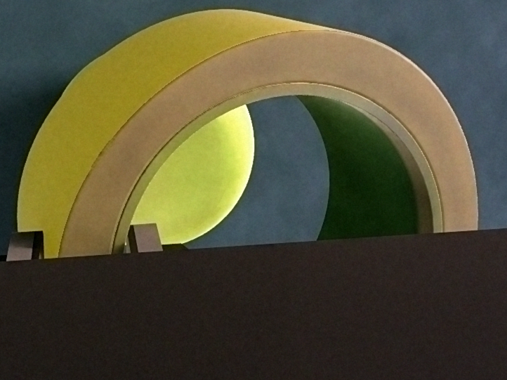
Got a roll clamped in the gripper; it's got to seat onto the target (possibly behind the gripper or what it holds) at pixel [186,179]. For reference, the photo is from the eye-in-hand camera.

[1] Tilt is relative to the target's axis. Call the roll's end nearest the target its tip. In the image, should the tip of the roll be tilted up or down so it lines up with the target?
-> up
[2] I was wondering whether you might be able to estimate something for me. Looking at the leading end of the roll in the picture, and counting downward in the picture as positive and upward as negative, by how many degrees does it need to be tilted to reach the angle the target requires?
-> -4.4°
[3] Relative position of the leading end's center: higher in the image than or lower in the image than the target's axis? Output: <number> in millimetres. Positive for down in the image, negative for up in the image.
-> 1
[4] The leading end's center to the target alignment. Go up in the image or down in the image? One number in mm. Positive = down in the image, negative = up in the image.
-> -1
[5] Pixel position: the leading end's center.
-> [205, 197]
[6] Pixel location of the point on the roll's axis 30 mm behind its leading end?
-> [249, 232]
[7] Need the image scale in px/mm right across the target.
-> 3.3
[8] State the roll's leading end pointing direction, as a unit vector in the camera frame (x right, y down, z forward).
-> [-0.27, -0.20, 0.94]
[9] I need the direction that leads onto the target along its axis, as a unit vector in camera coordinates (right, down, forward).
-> [-0.29, -0.28, 0.92]
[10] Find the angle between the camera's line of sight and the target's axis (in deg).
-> 29.3°
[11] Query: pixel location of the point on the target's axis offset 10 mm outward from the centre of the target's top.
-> [199, 191]
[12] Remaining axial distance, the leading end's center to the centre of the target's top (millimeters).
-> 11 mm
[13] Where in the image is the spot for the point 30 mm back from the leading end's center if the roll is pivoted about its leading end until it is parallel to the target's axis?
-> [251, 241]
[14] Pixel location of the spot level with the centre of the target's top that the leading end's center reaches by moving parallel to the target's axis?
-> [191, 183]
